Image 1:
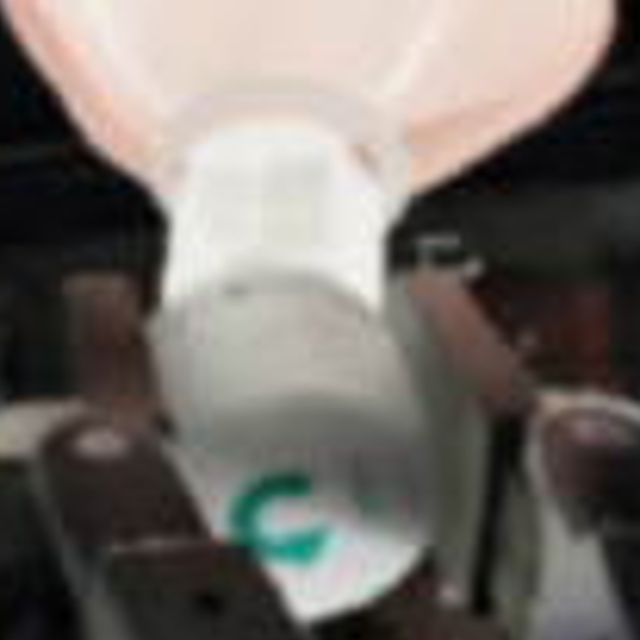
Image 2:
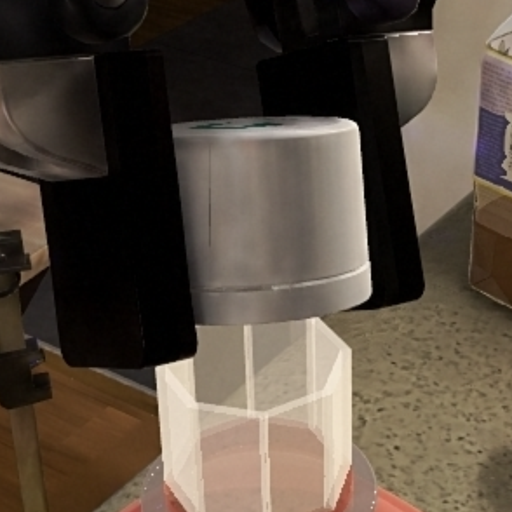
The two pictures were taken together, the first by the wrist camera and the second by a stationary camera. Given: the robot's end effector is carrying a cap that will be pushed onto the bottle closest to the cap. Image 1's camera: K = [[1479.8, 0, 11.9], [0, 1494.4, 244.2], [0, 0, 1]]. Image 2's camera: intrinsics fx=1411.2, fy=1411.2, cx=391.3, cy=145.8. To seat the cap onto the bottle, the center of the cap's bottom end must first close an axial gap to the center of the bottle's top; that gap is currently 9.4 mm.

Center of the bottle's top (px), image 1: (266, 316)
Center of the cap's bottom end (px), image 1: (260, 381)
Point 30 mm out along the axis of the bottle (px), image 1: (251, 538)
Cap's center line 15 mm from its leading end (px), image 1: (284, 463)
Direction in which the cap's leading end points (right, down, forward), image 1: [-0.03, -0.50, 0.87]
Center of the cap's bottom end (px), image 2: (251, 300)
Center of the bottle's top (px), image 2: (253, 357)
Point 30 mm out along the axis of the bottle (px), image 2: (248, 160)
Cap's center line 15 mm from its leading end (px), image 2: (245, 186)
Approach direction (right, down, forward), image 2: [-0.02, 0.89, 0.46]
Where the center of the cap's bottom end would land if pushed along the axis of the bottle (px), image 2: (252, 358)
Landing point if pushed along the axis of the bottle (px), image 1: (264, 316)

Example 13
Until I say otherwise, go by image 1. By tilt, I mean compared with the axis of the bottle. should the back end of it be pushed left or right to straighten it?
left

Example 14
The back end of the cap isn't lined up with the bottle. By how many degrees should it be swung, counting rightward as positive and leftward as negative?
-12°

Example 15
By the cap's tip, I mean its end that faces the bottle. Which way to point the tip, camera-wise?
Toward the camera.

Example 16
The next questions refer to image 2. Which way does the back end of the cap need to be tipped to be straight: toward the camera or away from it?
The back end needs to be tipped toward the camera.
